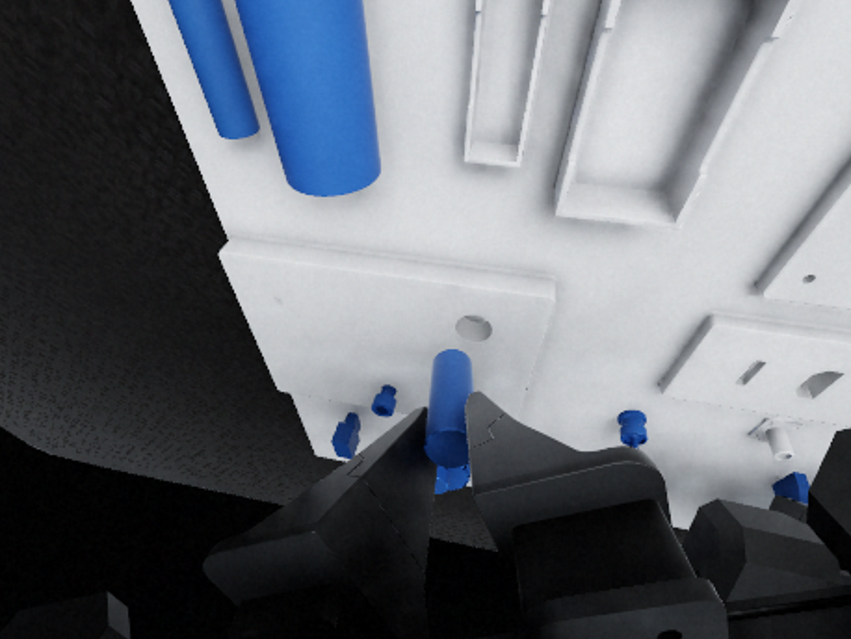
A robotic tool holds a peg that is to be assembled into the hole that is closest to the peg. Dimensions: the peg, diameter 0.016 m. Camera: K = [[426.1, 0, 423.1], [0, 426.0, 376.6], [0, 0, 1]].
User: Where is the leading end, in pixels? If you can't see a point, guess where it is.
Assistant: [452, 366]
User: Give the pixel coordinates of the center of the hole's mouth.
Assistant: [473, 329]
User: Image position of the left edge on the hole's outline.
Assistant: [455, 325]
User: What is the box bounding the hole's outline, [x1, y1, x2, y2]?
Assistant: [455, 315, 492, 342]
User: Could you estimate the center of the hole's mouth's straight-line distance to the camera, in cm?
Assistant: 19.7 cm
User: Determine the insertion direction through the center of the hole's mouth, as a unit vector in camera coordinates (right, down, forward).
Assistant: [0.21, -0.76, 0.61]
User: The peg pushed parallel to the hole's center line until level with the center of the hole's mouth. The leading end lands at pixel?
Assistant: [463, 313]
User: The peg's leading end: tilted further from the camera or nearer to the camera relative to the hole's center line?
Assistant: Further
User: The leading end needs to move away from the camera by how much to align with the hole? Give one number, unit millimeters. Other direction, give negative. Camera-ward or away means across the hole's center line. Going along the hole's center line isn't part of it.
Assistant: 8.6
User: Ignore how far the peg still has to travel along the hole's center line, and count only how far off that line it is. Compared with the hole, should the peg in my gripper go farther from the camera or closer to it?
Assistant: It should go farther from the camera.
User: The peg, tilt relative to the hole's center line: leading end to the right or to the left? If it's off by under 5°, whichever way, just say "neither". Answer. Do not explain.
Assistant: Left
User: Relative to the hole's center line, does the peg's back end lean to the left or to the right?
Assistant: Right
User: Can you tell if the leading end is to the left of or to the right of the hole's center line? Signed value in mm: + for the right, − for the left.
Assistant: -5.6
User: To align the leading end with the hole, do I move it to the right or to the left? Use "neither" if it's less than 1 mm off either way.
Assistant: Right
